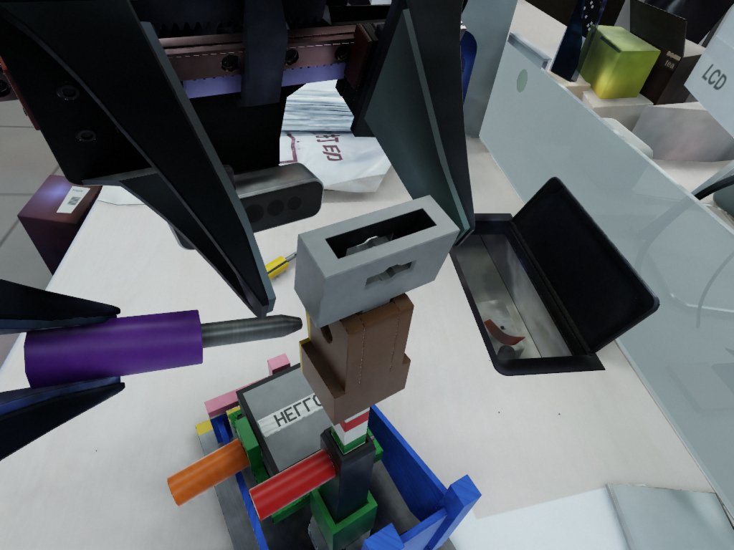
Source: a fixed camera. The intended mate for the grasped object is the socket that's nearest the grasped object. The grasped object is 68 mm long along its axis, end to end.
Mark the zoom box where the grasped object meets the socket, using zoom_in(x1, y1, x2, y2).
zoom_in(200, 220, 380, 400)
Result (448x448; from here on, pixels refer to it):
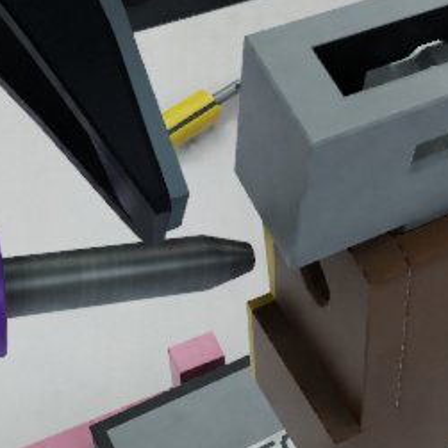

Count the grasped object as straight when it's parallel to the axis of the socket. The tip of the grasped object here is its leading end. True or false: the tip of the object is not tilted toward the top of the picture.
True

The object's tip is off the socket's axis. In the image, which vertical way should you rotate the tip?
Up

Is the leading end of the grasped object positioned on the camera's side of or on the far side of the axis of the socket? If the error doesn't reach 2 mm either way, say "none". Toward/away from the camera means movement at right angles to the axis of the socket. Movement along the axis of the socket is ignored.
Camera's side

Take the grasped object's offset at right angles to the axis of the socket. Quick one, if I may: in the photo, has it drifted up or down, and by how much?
Up, 5 mm

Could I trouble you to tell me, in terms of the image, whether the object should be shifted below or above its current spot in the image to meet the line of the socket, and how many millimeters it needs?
Below, 5 mm

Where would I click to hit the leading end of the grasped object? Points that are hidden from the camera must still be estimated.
[251, 256]

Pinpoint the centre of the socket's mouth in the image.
[313, 275]

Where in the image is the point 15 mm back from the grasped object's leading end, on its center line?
[131, 271]

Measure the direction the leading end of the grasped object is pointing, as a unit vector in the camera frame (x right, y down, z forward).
[0.89, -0.07, 0.46]

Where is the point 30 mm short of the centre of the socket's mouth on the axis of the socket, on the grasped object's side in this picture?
[92, 369]

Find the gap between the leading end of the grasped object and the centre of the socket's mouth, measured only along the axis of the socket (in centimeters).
0.8

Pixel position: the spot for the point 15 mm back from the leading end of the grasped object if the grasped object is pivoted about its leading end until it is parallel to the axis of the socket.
[138, 301]

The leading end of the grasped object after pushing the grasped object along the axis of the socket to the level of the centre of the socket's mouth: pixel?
[304, 235]
